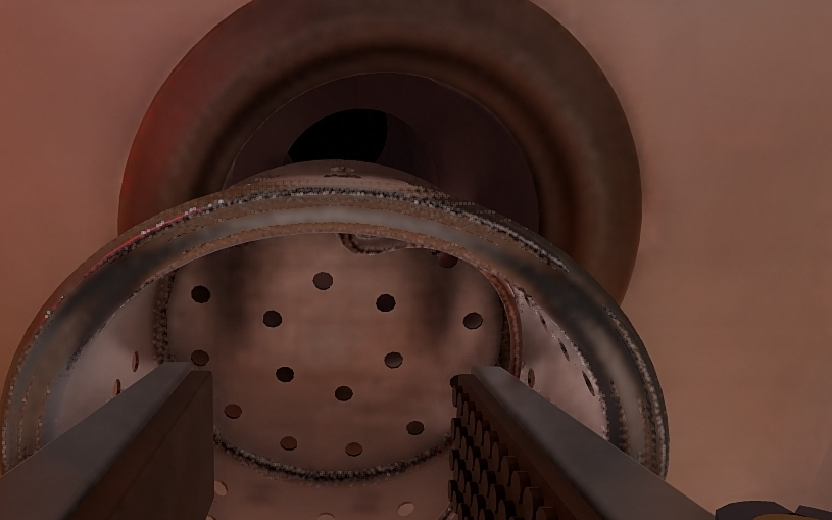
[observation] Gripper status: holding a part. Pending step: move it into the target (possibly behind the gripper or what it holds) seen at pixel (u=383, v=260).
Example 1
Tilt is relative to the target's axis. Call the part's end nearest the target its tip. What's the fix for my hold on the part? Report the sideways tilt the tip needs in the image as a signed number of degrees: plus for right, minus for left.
-4°

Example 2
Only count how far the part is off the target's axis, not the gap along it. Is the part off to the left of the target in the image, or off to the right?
It's off to the left.

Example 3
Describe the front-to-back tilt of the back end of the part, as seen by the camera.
Leaning away from the camera

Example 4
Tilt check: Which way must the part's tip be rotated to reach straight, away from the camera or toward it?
The tip must be rotated 2° away from the camera.

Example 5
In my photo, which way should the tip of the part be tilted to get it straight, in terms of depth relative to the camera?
Away from the camera
